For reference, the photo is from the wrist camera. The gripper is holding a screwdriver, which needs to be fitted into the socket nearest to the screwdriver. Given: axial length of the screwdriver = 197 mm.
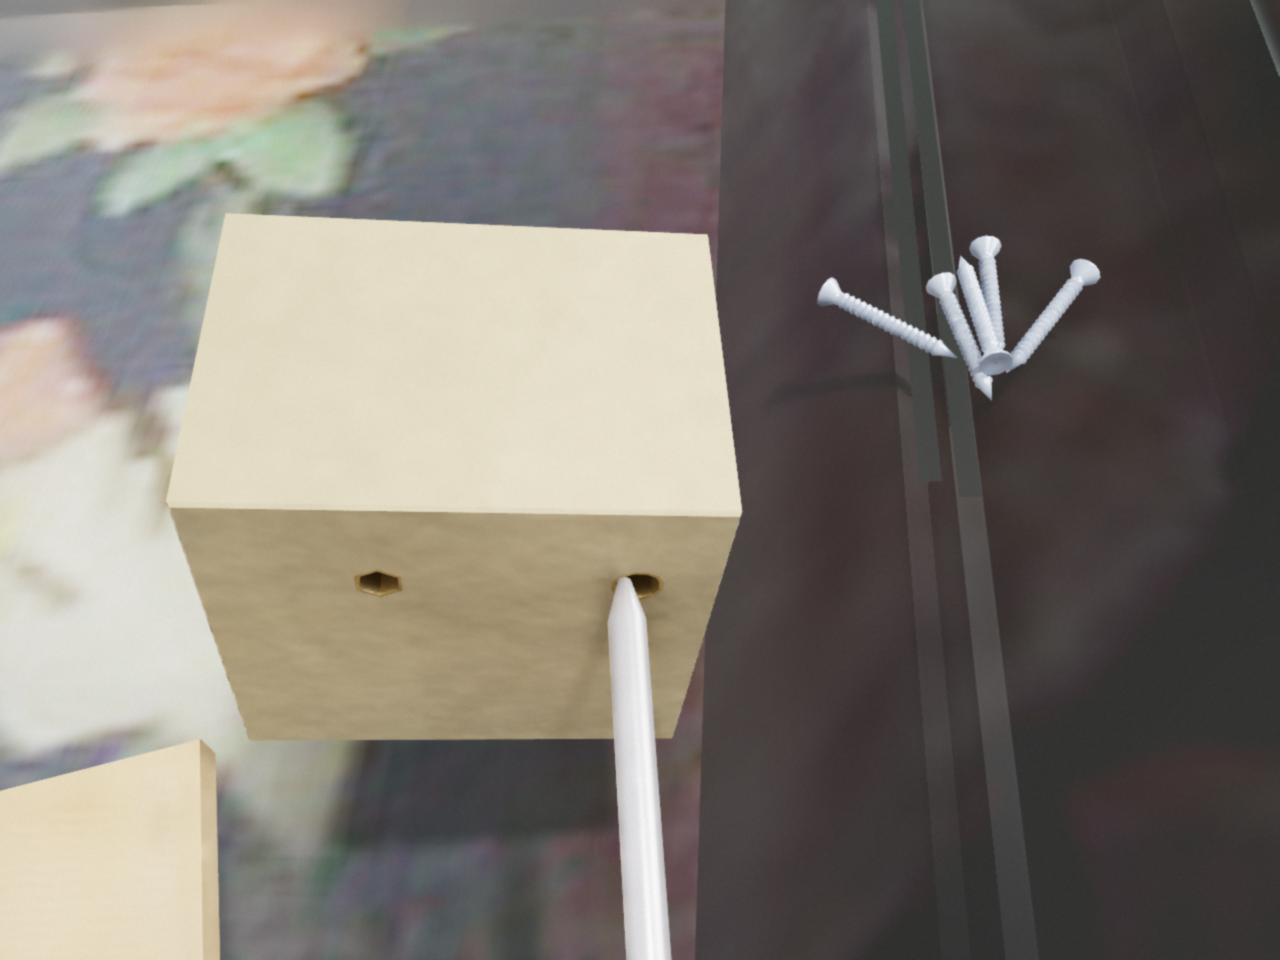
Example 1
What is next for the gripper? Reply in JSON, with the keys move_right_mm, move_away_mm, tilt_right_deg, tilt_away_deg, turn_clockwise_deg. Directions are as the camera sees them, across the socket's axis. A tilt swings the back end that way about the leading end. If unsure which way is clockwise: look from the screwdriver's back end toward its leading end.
{"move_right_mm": 1.8, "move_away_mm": 3.2, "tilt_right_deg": 0, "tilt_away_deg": -4, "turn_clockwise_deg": 0}
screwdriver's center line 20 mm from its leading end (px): (632, 720)
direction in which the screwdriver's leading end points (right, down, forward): [-0.06, -0.85, 0.53]
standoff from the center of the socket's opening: 1 mm
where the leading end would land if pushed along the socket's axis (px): (623, 574)
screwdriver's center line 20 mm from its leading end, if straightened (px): (631, 716)
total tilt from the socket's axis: 4°
